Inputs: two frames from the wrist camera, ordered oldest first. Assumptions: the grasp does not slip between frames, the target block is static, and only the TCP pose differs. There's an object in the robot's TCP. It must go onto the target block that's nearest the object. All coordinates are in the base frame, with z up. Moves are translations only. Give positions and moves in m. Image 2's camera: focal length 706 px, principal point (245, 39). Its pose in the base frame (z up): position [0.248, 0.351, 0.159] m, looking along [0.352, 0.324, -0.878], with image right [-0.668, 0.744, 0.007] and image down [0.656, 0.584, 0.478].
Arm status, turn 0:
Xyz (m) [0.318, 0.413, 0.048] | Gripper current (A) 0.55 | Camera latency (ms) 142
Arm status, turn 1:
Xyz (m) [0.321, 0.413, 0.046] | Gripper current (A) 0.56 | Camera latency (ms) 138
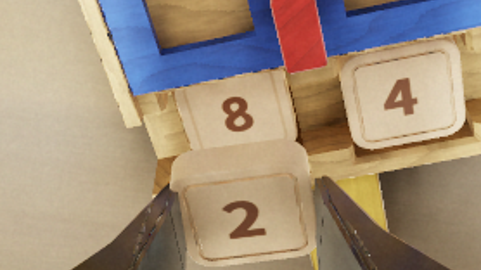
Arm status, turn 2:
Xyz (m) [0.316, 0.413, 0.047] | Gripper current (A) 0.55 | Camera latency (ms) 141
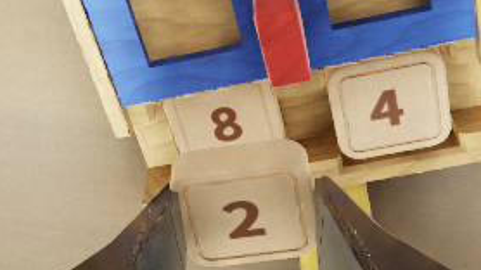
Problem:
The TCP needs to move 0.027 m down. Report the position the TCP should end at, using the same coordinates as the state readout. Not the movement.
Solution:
[0.316, 0.413, 0.020]
